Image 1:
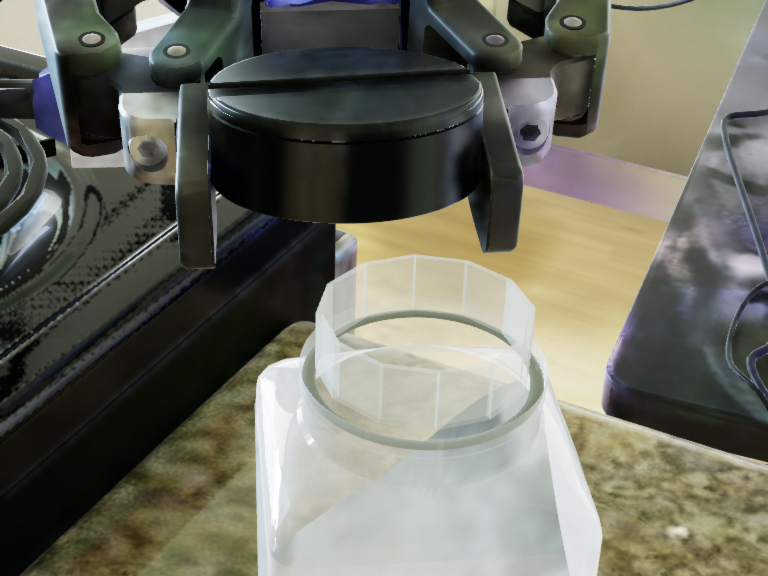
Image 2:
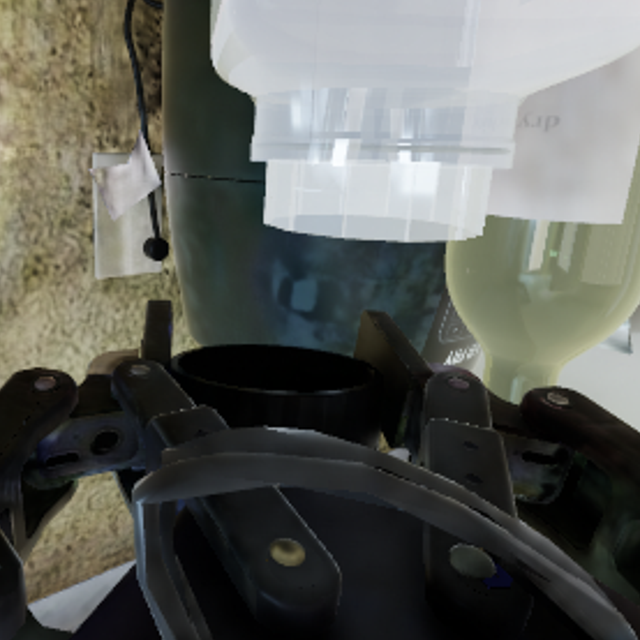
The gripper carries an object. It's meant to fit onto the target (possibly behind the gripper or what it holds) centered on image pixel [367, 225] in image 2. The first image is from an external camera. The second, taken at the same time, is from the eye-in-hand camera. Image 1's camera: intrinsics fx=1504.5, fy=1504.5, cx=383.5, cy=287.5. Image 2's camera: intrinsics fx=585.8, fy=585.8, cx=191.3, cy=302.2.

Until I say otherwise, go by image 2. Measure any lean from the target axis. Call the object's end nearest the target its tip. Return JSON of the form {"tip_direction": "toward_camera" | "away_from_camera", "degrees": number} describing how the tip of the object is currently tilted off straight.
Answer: {"tip_direction": "away_from_camera", "degrees": 7}
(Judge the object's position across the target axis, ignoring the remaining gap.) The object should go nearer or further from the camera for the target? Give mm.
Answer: Nearer, 0.9 mm.
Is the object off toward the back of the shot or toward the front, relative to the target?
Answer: Toward the back
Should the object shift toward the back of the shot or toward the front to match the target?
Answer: Toward the front
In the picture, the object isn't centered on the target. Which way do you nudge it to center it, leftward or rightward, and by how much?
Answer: Rightward, 19.8 mm
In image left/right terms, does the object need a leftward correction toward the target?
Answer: No
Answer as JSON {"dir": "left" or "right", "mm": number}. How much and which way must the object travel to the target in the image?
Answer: {"dir": "right", "mm": 19.8}
